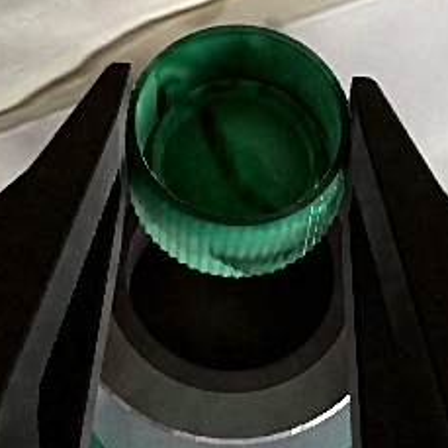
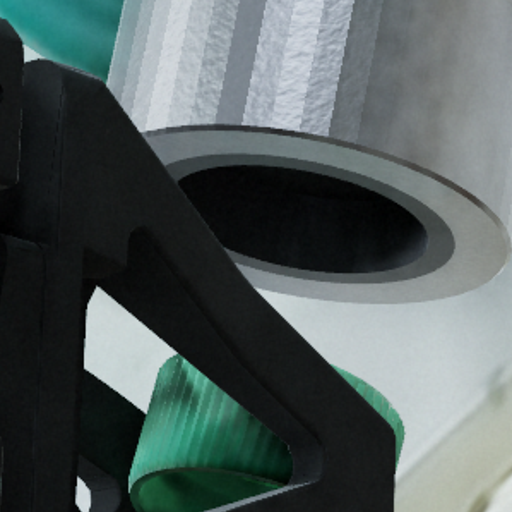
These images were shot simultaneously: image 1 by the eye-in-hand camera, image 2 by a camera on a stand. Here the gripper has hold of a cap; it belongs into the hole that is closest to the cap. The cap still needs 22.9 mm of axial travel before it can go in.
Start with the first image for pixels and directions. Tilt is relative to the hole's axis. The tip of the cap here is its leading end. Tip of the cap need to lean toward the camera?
Yes
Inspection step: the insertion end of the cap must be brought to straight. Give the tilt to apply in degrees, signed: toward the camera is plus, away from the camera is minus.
5°
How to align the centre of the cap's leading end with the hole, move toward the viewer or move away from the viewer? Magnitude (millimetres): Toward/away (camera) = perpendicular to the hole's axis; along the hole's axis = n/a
toward, 2.9 mm
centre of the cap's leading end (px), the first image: [235, 175]
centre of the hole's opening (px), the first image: [230, 267]
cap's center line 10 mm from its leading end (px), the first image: [237, 143]
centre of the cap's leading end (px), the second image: [283, 398]
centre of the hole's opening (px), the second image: [298, 220]
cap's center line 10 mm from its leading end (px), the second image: [263, 471]
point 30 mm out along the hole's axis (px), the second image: [255, 443]
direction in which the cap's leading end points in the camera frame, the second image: [0.22, -0.88, 0.43]
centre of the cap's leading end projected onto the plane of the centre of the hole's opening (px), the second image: [315, 229]
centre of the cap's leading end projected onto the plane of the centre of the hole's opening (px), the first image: [230, 250]
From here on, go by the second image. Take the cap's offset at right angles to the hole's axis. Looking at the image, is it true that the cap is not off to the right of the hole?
No
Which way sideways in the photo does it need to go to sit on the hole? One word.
left
